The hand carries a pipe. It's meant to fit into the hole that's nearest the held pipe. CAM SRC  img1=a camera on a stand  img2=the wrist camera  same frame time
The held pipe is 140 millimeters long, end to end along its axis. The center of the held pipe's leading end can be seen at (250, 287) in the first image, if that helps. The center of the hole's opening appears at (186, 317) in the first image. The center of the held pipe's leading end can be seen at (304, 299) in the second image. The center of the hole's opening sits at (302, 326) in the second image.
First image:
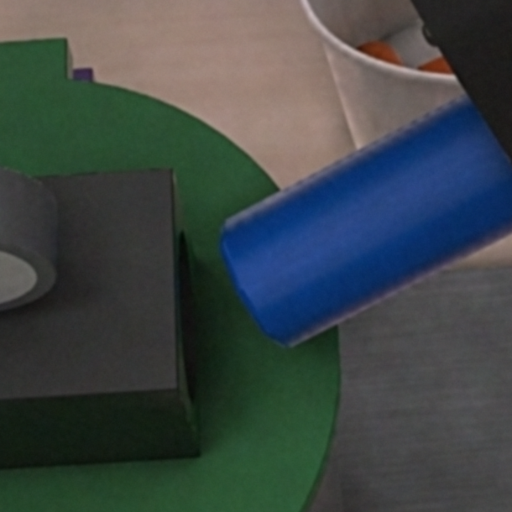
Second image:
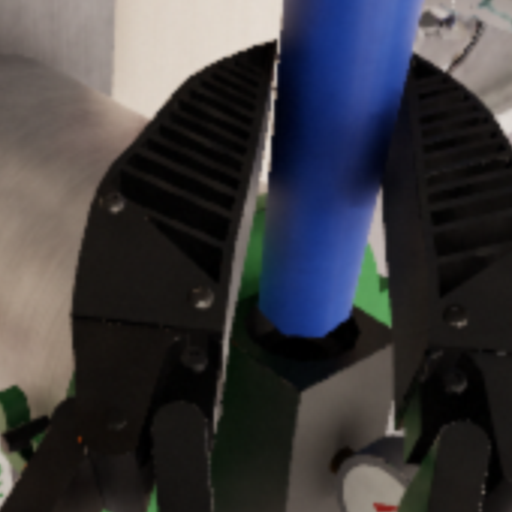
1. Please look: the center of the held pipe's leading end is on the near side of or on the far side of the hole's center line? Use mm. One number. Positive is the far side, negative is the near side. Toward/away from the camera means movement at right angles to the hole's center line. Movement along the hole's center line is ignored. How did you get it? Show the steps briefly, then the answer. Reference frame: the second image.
The second image: leading end at (304, 299), hole at (302, 326)
The first image: leading end at (250, 287), hole at (186, 317)
Let g be the gap along the axis, d the offset away from the second image's camera, and s the offset to the right in the second image
s ≈ -0.3 mm
In the second image it looks 6.6 mm out along the axis: 0.83 g + 0.56 d = 6.6
In the first image it looks -4.3 mm across the axis (down is positive): 0.93 d + 0.37 s = -4.3
Solving: g = 11.0 mm, d = -4.5 mm
Final answer: -4.5

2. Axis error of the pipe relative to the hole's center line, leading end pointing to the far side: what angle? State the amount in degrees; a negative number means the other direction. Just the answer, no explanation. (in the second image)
25
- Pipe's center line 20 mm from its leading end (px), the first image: (355, 232)
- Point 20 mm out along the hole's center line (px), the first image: (305, 309)
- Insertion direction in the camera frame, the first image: [-1.00, 0.07, 0.04]
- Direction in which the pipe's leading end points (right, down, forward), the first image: [-0.87, 0.46, 0.19]
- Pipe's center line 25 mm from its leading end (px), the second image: (313, 239)
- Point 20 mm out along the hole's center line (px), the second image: (311, 259)
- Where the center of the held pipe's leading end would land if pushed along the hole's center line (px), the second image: (299, 336)
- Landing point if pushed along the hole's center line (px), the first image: (184, 291)

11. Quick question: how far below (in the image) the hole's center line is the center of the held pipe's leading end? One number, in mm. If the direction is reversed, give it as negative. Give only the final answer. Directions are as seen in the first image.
-4.3
